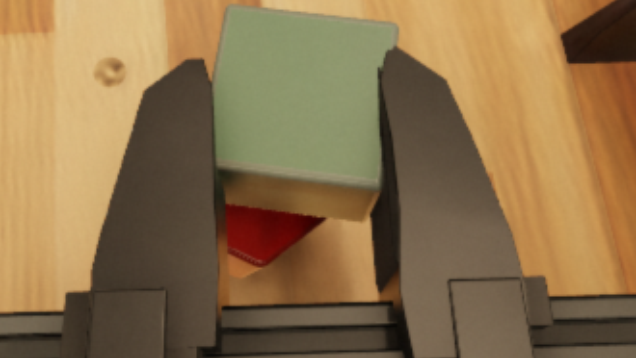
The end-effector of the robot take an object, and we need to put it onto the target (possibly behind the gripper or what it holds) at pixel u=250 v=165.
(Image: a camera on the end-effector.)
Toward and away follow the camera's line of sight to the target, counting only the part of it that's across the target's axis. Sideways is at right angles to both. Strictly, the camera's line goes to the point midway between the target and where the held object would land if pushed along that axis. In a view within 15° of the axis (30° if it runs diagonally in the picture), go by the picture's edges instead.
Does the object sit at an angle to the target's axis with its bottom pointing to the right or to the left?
right
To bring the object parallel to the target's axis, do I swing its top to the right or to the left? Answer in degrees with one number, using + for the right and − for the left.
10
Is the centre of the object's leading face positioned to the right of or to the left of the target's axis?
right
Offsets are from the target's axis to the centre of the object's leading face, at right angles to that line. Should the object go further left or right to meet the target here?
left
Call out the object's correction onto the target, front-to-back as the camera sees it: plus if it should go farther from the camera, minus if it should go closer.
-5 mm
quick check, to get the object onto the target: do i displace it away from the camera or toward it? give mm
toward the camera, 5 mm
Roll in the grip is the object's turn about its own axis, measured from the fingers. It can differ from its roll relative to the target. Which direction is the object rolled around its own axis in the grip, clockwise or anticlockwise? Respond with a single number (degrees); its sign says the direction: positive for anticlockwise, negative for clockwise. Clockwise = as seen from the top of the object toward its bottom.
-10
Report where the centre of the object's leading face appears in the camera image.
[299, 140]
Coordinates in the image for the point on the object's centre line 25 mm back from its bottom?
[298, 96]
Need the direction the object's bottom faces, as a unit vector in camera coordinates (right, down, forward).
[0.04, 0.38, 0.92]
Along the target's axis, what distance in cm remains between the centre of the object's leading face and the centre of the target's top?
Can't tell exactly when looking along the axis: roughly 0.4 to 2.1 cm. A side view would help.
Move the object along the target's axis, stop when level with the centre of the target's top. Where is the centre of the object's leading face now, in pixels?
[285, 162]
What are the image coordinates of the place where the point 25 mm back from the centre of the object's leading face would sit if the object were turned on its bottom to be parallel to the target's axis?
[325, 101]
